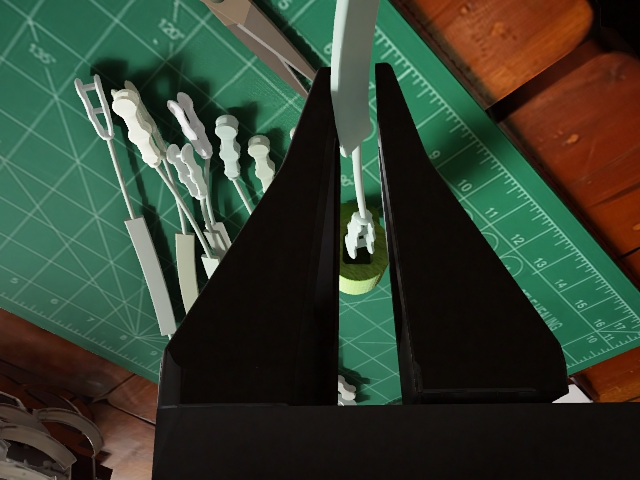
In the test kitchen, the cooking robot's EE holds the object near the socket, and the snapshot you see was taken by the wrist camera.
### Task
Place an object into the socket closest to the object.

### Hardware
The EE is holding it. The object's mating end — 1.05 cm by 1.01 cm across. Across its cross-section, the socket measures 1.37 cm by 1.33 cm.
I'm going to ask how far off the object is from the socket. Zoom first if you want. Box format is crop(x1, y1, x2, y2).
crop(310, 210, 410, 310)
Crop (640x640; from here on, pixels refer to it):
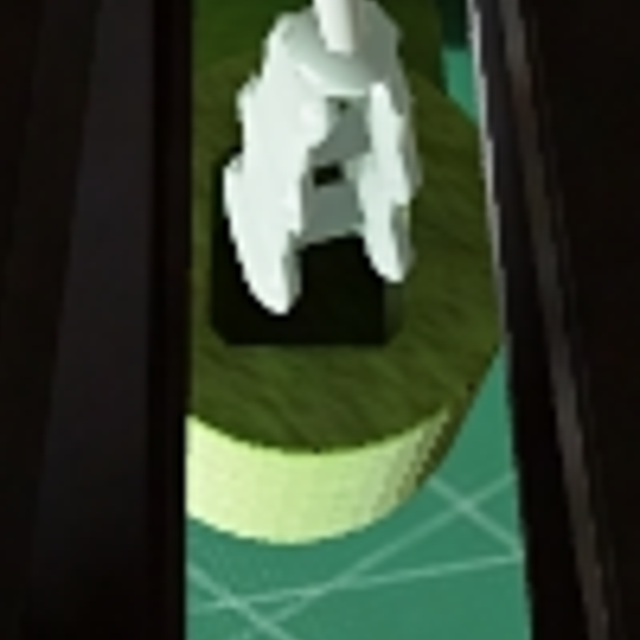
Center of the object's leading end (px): (313, 241)
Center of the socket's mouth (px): (308, 246)
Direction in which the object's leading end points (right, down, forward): [-0.03, 0.37, 0.93]
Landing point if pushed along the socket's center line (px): (306, 275)
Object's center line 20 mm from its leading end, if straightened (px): (330, 162)
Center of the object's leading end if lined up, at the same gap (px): (315, 210)
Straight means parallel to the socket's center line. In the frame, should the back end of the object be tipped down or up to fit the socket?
down
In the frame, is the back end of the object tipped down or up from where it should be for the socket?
up
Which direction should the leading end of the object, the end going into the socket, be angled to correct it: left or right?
right
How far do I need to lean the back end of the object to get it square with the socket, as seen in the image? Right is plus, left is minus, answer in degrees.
-3°
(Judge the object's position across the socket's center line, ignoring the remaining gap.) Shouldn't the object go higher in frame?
Yes
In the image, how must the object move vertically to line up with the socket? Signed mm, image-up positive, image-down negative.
+2.0 mm
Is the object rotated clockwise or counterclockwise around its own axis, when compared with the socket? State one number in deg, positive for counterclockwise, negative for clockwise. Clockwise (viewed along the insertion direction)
+17
